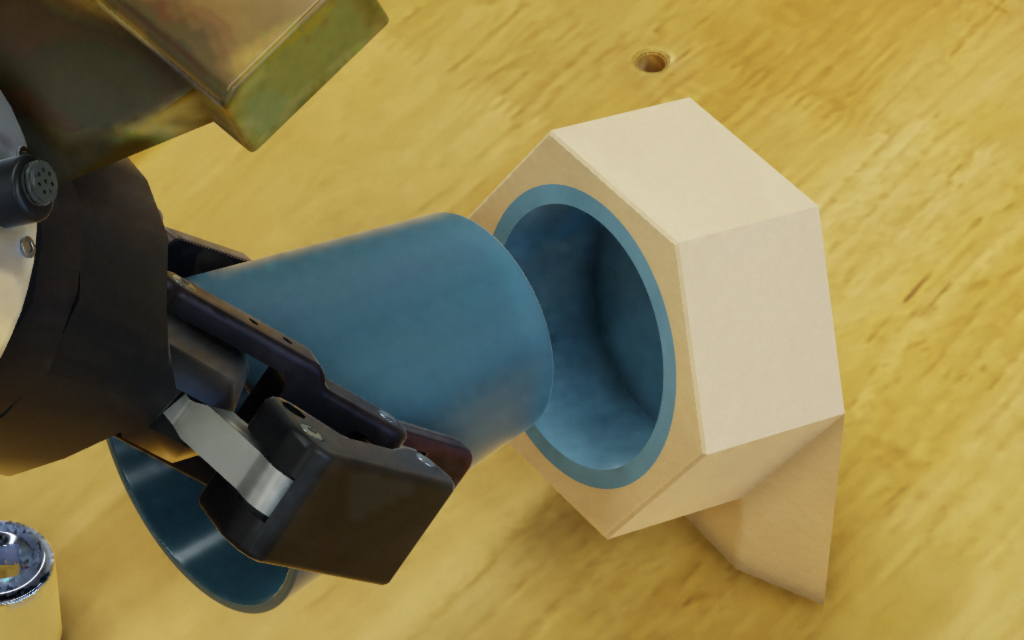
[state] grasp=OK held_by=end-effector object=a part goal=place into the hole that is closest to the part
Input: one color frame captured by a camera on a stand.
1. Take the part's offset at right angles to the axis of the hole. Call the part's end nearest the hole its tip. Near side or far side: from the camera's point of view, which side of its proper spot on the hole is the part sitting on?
Far side
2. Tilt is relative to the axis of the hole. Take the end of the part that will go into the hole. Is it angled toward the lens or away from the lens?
Toward the lens
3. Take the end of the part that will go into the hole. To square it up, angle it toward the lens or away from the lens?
Away from the lens
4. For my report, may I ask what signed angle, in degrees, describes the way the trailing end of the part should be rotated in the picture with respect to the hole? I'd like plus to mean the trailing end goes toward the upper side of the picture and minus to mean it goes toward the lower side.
+9°
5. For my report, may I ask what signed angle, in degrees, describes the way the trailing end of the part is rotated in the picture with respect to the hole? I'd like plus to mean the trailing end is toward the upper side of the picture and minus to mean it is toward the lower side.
-9°
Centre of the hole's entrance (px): (577, 337)
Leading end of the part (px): (482, 319)
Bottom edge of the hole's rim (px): (613, 468)
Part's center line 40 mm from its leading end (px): (346, 382)
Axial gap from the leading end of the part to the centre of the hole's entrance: 24.0 mm
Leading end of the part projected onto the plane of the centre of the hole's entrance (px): (563, 297)
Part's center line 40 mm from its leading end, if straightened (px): (341, 357)
